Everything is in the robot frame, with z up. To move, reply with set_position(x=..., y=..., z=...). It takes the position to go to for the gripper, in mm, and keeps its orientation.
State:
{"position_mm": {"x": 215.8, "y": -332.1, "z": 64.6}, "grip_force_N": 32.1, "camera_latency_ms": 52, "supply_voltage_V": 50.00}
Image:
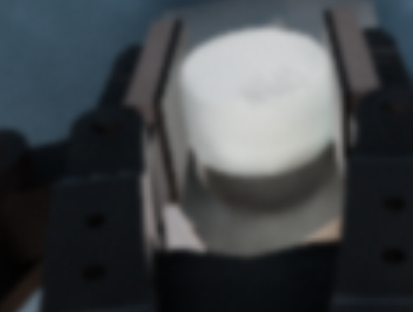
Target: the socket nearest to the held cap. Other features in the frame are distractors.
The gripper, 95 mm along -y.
set_position(x=215.8, y=-427.1, z=64.6)
